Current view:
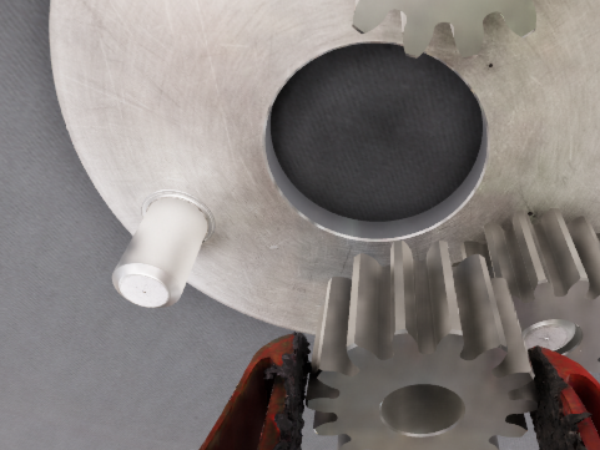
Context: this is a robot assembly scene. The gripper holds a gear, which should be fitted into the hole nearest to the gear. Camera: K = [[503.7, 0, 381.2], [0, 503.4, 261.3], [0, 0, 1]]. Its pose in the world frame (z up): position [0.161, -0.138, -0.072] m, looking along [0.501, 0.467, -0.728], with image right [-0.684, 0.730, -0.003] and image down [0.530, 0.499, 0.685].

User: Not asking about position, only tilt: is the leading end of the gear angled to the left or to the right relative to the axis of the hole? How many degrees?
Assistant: 0°
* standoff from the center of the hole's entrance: 27.5 mm
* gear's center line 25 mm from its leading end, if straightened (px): [421, 418]

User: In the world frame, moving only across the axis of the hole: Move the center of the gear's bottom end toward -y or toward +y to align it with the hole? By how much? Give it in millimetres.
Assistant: -y, 22.8 mm
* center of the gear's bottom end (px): [415, 316]

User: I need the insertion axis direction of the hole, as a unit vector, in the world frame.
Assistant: [0.00, 0.00, -1.00]
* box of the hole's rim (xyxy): [264, 44, 487, 240]
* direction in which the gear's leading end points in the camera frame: [0.01, -0.61, 0.79]

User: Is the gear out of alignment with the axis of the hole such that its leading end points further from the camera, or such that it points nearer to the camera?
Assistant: further

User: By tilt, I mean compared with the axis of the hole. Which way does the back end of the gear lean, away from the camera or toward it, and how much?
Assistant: Toward the camera, 6 degrees.
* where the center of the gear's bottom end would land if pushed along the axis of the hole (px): [410, 236]
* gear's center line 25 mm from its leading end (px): [421, 411]
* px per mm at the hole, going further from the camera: 3.8
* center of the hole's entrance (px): [376, 156]

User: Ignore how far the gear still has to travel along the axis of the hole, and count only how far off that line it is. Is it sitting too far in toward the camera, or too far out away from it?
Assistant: Too far out away from it

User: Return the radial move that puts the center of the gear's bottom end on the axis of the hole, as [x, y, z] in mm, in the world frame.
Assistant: [-11.4, -22.8, 0.0]
